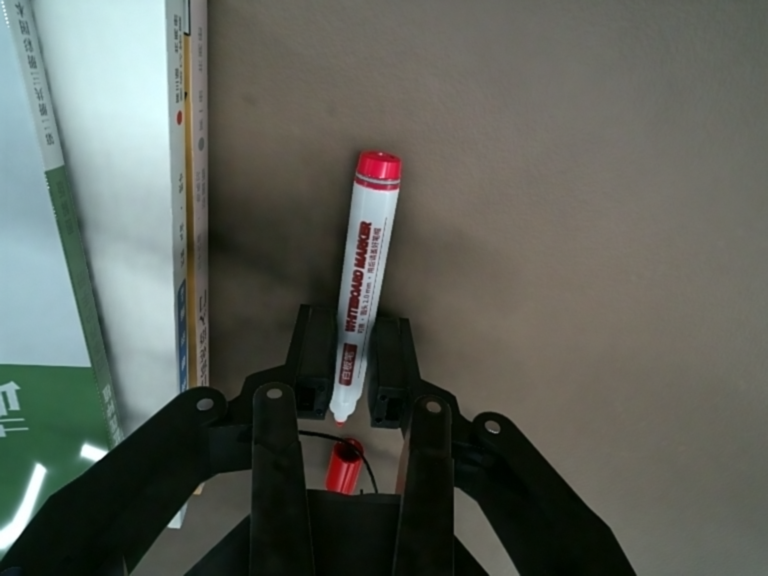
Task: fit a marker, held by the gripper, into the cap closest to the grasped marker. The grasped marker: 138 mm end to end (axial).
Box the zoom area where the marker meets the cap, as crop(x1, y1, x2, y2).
crop(260, 360, 380, 480)
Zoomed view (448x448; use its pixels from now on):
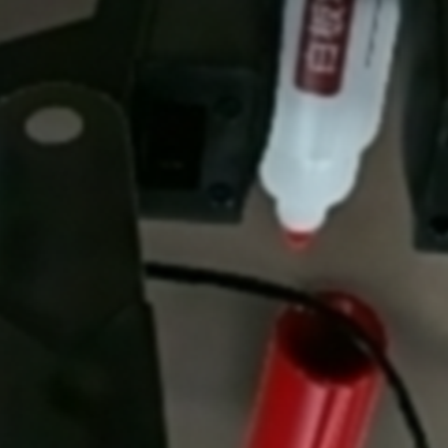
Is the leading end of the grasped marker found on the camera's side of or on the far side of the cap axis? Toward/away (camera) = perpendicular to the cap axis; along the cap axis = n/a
far side
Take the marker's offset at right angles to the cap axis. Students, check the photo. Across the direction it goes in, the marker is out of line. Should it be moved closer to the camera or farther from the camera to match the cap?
Closer
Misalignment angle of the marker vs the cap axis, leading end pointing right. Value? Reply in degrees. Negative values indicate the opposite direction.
3
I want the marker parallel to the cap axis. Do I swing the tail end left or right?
right
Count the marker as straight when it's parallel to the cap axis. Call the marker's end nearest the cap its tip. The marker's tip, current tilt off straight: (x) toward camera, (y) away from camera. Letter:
y
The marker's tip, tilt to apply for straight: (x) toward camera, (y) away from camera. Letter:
x
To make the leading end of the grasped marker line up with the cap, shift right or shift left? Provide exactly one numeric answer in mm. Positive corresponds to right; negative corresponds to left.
8
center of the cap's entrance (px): [332, 336]
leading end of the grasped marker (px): [296, 242]
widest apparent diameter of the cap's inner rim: 96 px
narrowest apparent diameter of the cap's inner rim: 79 px
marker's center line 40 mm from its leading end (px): [330, 25]
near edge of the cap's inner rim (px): [323, 376]
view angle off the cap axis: 40°
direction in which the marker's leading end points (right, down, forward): [-0.16, 0.86, 0.49]
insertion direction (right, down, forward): [-0.22, 0.86, 0.46]
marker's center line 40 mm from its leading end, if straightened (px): [349, 22]
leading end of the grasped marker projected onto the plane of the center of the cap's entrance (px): [279, 315]
